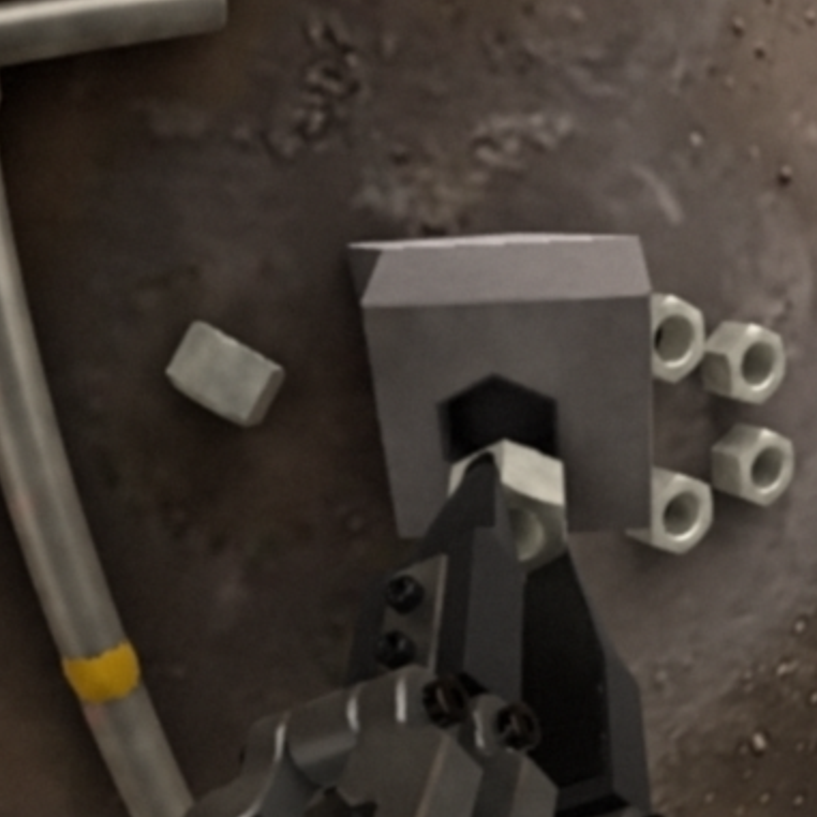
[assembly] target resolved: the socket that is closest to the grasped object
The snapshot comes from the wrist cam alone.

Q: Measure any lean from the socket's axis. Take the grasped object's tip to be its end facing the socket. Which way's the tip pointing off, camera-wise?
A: Toward the camera.
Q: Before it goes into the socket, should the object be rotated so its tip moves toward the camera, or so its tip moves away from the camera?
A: It should be rotated so its tip moves away from the camera.
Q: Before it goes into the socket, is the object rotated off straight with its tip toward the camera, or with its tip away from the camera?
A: It's rotated with its tip toward the camera.
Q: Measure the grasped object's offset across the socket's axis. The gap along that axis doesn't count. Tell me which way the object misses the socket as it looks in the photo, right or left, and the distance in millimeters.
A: Right, 2.6 millimeters
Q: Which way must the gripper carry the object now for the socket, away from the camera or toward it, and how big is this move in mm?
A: Toward the camera, 8.0 mm.
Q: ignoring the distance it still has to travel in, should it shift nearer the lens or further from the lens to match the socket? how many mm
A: nearer the lens, 8.0 mm
